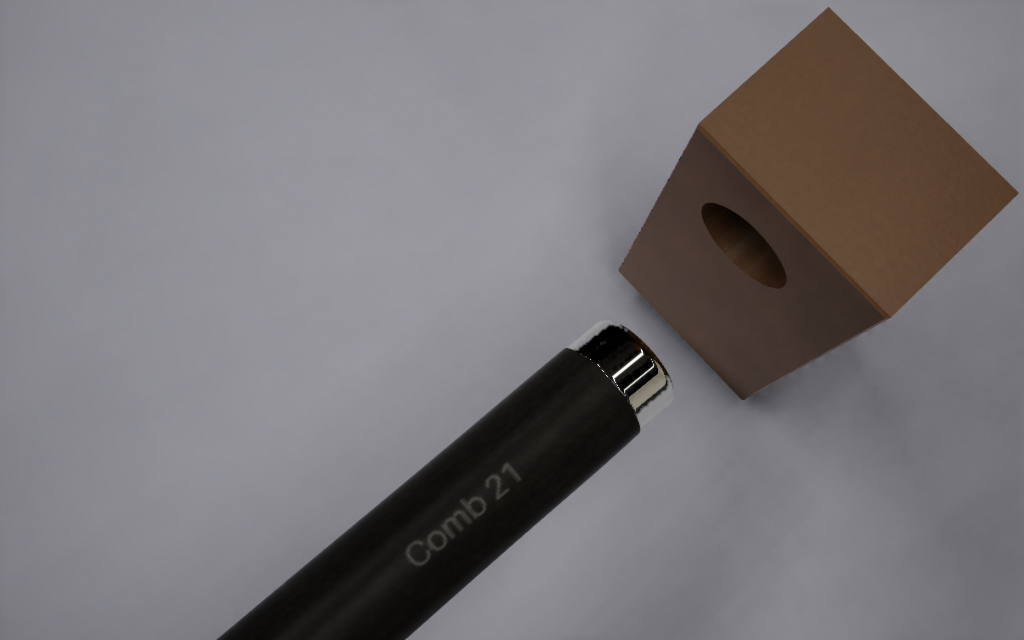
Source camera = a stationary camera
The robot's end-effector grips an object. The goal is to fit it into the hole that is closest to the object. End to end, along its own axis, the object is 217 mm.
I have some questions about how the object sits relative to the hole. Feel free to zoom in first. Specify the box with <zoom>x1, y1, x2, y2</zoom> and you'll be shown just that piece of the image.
<zoom>360, 60, 940, 640</zoom>
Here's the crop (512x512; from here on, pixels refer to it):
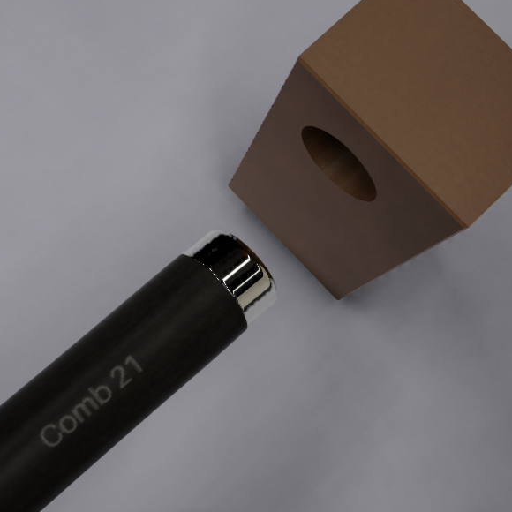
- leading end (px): [247, 262]
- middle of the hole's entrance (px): [338, 164]
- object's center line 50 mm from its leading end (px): [47, 434]
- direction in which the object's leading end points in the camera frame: [0.75, -0.61, 0.28]
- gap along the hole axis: 26 mm
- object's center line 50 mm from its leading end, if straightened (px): [53, 443]
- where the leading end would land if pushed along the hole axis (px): [342, 174]
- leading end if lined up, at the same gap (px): [242, 253]

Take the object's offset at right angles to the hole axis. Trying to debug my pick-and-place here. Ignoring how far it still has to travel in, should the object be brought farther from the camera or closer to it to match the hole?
Closer

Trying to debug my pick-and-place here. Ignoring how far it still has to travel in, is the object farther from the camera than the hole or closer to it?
Farther

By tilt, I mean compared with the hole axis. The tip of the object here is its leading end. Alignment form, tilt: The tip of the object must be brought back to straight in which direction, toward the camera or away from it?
The tip must be brought back 7° toward the camera.

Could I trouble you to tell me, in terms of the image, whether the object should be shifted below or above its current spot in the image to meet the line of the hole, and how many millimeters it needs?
Above, 2 mm

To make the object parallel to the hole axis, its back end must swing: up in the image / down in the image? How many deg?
down, 2°
